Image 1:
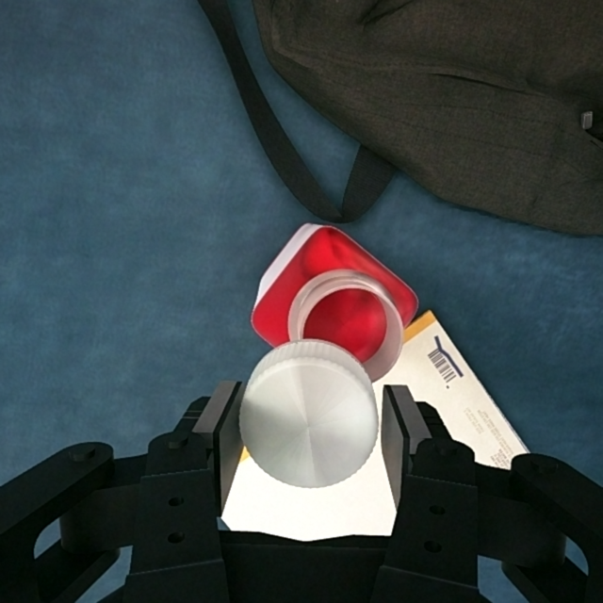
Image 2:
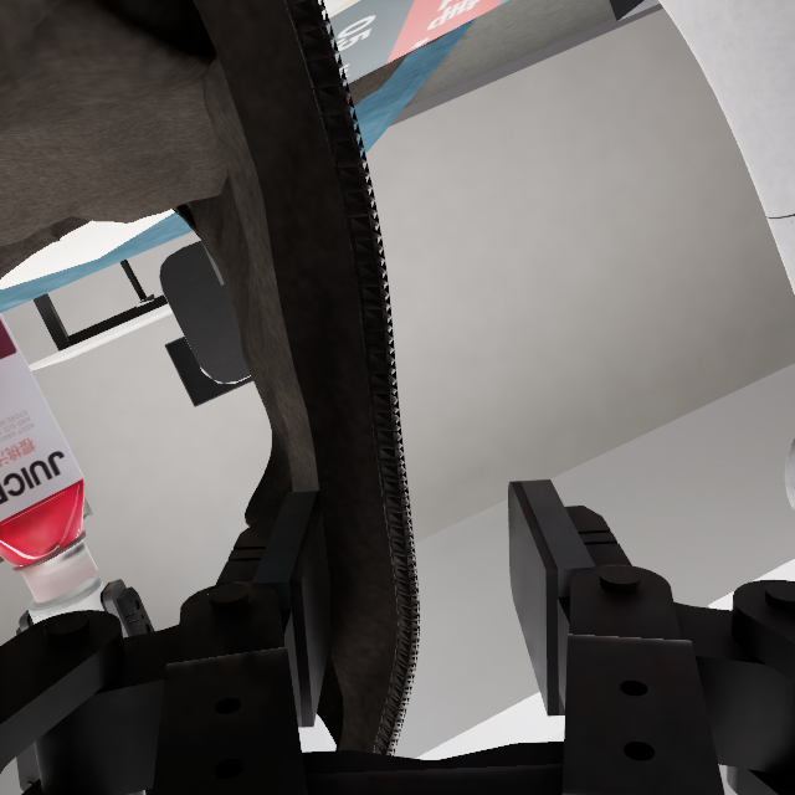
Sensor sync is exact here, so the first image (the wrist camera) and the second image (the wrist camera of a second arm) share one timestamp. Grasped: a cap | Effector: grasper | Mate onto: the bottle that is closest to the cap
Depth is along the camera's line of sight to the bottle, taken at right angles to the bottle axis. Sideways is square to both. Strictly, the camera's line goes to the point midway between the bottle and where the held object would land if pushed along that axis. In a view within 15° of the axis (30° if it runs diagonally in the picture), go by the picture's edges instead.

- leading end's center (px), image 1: (310, 400)
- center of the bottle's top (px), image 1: (352, 337)
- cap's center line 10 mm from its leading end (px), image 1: (309, 414)
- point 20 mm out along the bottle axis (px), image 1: (362, 353)
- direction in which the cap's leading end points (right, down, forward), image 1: [0.04, -0.20, 0.98]
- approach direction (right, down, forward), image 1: [-0.06, -0.16, 0.99]
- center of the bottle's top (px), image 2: (67, 585)
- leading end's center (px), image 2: (63, 590)
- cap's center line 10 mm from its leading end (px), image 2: (70, 606)
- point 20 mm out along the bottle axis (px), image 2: (84, 617)
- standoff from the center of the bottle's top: 6.2 mm
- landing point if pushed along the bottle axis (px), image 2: (58, 581)
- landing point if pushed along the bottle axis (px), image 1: (309, 394)
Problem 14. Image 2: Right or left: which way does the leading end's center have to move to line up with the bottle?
right
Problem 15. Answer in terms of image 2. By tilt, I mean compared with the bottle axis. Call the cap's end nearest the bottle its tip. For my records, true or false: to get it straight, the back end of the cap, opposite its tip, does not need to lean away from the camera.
True
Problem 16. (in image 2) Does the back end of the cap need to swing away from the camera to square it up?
No
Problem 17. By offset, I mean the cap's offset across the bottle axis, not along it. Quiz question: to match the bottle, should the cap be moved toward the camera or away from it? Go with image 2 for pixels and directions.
Toward it
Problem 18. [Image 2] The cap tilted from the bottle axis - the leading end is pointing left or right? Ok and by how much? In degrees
4° right
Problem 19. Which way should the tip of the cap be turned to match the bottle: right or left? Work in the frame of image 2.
Left
